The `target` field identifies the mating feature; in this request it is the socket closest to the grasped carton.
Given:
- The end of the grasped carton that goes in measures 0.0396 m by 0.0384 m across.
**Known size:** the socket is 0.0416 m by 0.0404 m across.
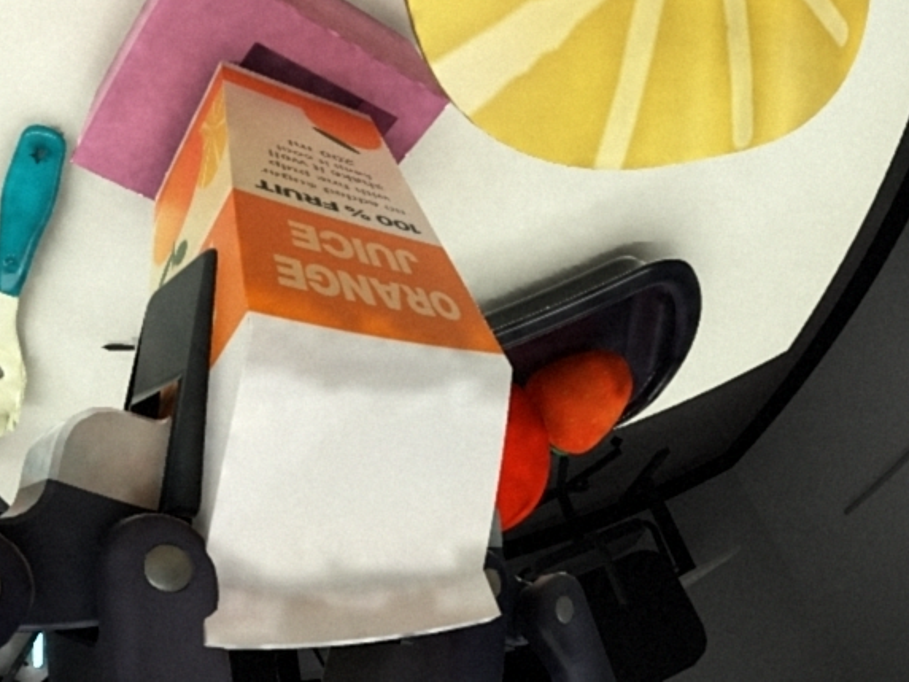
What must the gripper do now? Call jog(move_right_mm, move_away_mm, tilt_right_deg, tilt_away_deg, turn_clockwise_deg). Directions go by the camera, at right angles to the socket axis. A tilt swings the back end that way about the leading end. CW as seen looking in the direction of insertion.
jog(5.0, -0.5, -3, 4, 7)
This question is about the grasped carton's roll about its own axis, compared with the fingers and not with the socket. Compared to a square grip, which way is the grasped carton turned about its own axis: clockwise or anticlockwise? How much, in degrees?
Anticlockwise, 9°
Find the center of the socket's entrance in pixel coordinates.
x=281, y=147
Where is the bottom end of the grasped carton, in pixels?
x=260, y=158
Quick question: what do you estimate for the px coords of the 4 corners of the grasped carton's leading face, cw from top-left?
x=218, y=56, x=370, y=116, x=296, y=242, x=155, y=198
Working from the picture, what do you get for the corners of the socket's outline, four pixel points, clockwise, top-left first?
x=254, y=38, x=398, y=118, x=303, y=234, x=165, y=174
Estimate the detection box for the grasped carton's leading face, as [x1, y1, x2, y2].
[155, 56, 370, 242]
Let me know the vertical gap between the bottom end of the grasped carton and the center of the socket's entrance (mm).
3.0 mm
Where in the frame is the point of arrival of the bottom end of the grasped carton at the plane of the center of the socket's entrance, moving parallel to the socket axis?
x=260, y=151
